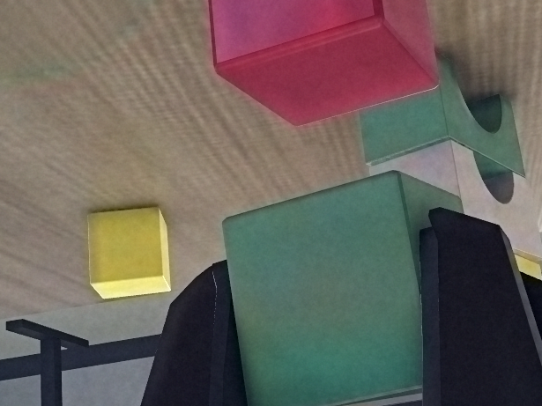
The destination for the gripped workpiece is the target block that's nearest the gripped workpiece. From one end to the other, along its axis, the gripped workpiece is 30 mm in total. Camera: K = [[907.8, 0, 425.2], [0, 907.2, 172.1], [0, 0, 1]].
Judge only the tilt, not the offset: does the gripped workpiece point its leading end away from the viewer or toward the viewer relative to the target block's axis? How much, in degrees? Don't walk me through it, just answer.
5 degrees toward

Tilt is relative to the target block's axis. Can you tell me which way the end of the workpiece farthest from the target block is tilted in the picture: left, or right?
Right

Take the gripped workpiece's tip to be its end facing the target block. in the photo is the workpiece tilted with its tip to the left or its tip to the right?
left

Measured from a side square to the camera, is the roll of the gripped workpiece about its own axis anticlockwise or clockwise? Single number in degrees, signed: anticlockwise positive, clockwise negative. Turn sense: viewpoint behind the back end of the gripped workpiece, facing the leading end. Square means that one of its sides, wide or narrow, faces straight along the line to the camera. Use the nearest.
23

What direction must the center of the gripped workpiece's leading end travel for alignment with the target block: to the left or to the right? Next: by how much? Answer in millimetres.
0.4 mm right

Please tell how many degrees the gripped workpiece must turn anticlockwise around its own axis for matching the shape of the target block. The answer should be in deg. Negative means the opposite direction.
-3

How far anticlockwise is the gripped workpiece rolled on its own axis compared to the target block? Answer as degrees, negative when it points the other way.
3

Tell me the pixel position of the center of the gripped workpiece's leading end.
(347, 205)

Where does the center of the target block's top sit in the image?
(334, 82)

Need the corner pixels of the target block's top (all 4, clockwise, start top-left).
(210, 74), (383, 21), (443, 89), (295, 130)

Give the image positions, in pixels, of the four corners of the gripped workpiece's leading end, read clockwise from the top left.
(217, 217), (396, 166), (462, 194), (309, 235)

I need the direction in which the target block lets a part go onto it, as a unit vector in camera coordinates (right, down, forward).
[-0.15, -0.94, 0.32]

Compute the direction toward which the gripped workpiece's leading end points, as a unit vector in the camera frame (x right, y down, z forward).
[-0.19, -0.95, 0.23]

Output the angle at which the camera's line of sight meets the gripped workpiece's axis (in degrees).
78

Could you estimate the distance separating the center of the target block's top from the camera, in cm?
15.3 cm

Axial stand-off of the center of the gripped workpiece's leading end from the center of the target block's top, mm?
21.7 mm

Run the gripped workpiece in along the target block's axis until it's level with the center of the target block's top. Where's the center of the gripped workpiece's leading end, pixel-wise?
(331, 82)

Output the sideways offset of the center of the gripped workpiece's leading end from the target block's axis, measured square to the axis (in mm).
0.4
